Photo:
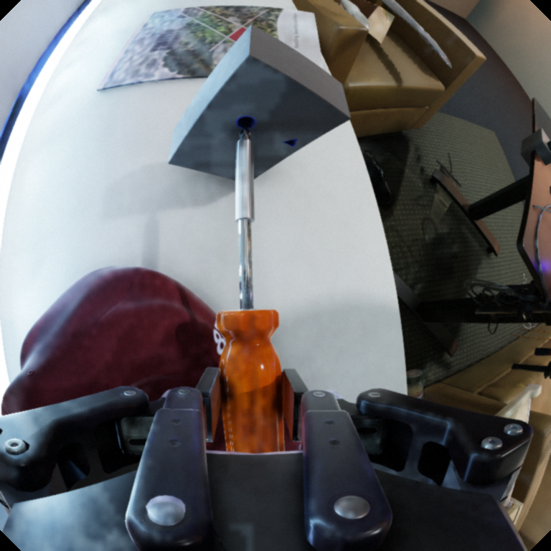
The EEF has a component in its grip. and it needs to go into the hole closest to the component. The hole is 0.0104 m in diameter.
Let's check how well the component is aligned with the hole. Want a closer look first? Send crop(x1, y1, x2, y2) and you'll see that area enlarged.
crop(190, 80, 290, 180)
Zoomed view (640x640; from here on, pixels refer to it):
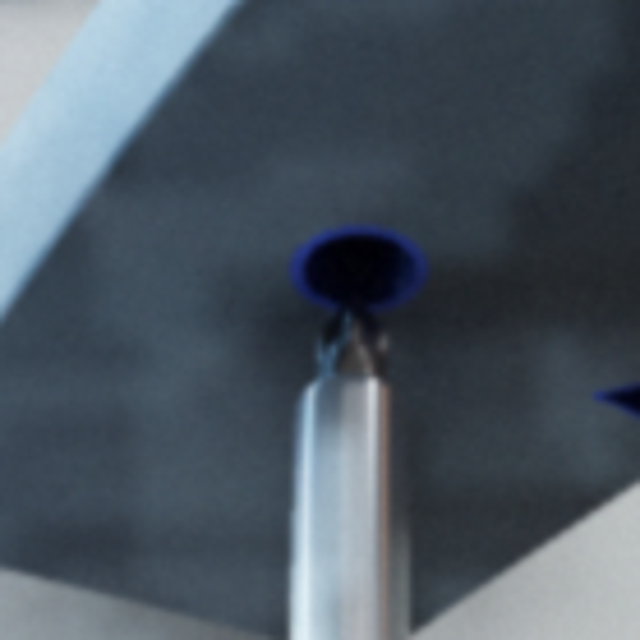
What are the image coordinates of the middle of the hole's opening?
[359, 270]
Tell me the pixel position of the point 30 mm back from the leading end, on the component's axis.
[350, 569]
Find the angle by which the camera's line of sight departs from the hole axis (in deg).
49°
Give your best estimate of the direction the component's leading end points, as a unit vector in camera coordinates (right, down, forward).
[-0.04, -0.99, 0.12]
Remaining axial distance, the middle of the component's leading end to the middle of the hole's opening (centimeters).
0.15 cm
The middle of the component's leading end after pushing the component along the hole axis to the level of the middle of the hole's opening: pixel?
[354, 287]
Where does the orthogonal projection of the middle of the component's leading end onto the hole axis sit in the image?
[358, 282]
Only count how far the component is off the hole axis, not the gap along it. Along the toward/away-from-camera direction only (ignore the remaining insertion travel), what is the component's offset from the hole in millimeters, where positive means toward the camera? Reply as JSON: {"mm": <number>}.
{"mm": -2.4}
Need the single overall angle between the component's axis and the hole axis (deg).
1°
